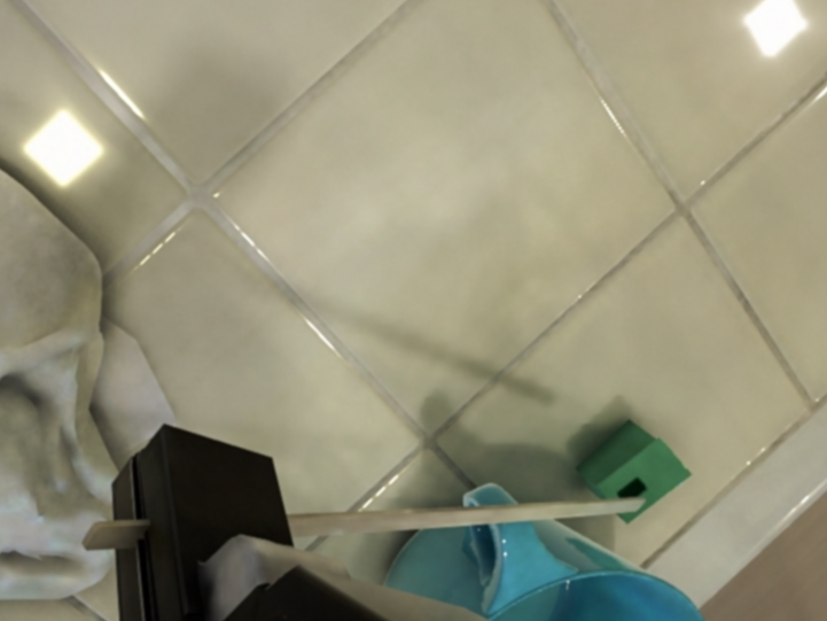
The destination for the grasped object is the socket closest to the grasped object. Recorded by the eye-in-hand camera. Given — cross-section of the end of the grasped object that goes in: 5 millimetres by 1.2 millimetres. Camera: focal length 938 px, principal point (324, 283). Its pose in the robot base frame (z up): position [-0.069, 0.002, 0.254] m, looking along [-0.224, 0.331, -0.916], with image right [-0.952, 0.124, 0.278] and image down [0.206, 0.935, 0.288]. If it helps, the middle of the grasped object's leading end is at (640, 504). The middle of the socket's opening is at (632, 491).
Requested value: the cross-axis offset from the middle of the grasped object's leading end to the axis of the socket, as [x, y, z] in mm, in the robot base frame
[-0.5, -2.5, -1.5]
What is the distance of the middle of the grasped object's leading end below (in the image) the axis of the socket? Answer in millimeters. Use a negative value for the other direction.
2.9
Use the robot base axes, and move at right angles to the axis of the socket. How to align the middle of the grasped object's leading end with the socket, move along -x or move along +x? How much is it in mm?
-x, 0.5 mm
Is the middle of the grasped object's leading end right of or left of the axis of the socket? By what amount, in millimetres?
Right, 0.3 mm
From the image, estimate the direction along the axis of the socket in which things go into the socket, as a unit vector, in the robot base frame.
[-0.42, 0.53, -0.74]
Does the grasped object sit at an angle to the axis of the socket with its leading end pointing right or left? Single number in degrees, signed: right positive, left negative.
27
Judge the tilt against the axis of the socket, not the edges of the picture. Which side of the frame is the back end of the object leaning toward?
Left
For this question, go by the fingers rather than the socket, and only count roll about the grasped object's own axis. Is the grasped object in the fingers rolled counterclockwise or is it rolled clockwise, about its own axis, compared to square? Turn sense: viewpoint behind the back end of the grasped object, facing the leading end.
Counterclockwise
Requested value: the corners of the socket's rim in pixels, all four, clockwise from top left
(615, 493), (638, 475), (649, 489), (626, 506)
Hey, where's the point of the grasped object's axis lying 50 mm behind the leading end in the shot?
(550, 509)
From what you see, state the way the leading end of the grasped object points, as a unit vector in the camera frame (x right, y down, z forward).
[0.67, 0.15, 0.73]
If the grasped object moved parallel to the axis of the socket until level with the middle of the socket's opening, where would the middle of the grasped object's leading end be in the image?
(634, 500)
